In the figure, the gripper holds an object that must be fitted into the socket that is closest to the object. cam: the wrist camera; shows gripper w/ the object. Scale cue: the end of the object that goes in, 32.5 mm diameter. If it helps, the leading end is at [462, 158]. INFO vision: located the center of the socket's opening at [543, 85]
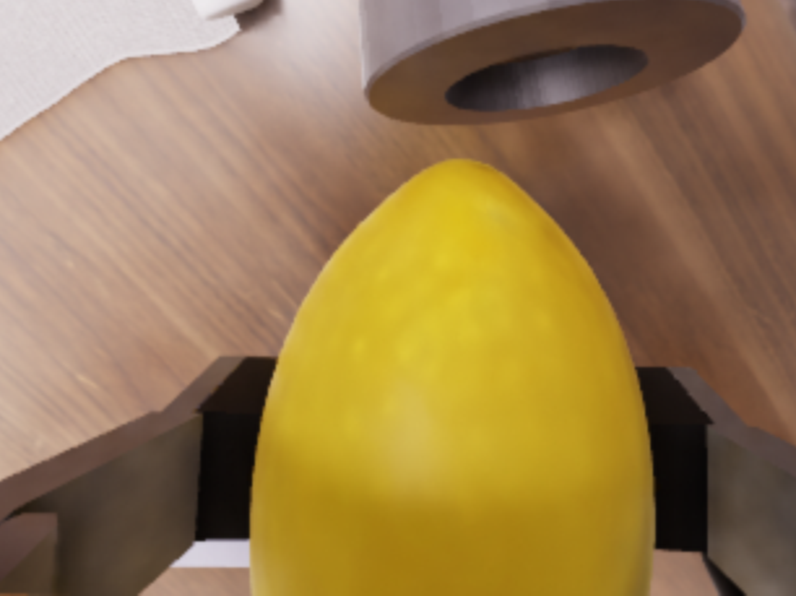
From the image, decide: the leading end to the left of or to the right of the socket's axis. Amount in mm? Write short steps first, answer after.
Leading end at [462, 158], socket at [543, 85]
Gap along the axis ≈ 10.4 mm
Pushed straight in, it lands at [454, 100]
Its miss has a component of 90.6 px to the left
Scale that way ≈ 5.71 px/mm
Offset = 90.6 / 5.71 = 15.9 mm
Answer: left, 15.9 mm

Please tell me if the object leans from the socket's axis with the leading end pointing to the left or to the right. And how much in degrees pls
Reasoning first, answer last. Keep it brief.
Leading end at [462, 158]
50 mm back along its center line: [456, 464]
If it were straight, that would be at [510, 516]
The difference has a component of 58.0 px to the left
At about 6.51 px/mm, that's 58.0 / 6.51 = 8.9 mm
Its rear end leans asin(8.9 / 50) = 10° that way, so its leading end points to the right
Answer: right, 10 degrees

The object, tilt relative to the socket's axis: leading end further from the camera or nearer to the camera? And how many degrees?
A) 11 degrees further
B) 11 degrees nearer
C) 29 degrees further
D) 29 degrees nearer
B

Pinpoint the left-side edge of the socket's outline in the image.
[445, 101]

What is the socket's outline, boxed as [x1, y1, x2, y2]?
[445, 45, 648, 111]

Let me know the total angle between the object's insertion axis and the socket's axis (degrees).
15 degrees
